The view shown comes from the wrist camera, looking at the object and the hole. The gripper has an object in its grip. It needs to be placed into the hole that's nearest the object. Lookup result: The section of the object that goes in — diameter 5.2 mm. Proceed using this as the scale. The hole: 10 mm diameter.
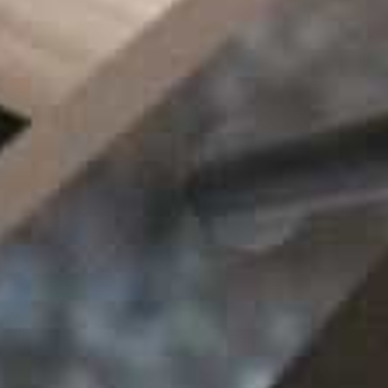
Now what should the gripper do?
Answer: Shift the object 4 mm away from the camera. Then push it straight in.
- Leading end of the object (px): (202, 192)
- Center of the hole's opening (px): (249, 184)
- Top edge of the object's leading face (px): (196, 164)
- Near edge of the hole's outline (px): (189, 197)
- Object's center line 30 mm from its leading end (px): (363, 157)
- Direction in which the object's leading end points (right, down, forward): [-0.39, 0.21, 0.90]
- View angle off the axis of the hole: 22°
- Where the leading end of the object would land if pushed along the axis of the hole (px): (198, 193)
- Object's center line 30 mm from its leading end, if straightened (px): (364, 156)
